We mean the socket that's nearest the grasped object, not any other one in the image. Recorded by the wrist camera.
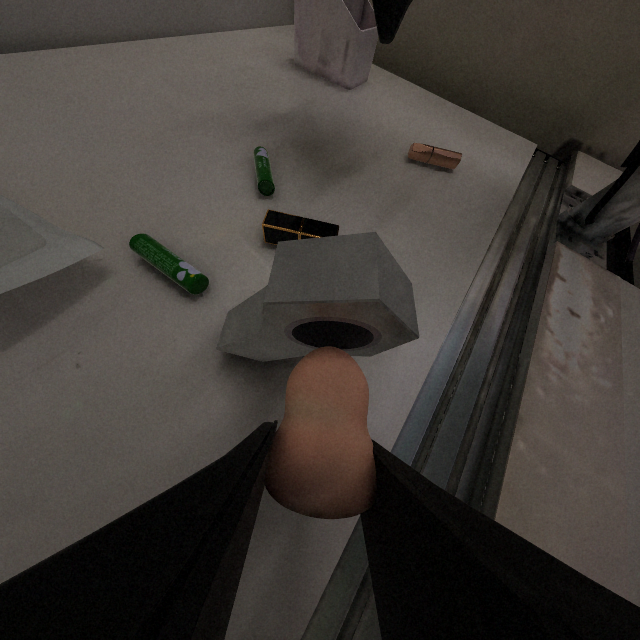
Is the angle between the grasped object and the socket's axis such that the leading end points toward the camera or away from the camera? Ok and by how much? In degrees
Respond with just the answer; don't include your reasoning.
Away, 0.4°
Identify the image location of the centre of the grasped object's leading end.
(330, 346)
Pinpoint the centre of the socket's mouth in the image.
(332, 337)
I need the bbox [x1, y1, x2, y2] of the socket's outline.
[291, 320, 373, 349]
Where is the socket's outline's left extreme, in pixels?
(292, 335)
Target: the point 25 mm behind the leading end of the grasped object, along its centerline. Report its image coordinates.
(326, 405)
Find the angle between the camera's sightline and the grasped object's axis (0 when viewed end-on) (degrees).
72.6°
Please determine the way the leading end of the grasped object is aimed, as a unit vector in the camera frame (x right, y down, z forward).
[0.09, -0.90, 0.42]
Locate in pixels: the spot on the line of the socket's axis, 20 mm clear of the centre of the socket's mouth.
(329, 382)
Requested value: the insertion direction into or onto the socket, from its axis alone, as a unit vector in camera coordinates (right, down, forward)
[0.08, -0.90, 0.42]
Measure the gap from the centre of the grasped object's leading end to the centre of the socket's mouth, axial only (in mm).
3.8 mm
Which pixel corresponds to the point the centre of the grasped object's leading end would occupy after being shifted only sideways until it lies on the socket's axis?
(331, 345)
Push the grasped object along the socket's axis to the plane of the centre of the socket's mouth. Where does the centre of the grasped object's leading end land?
(330, 339)
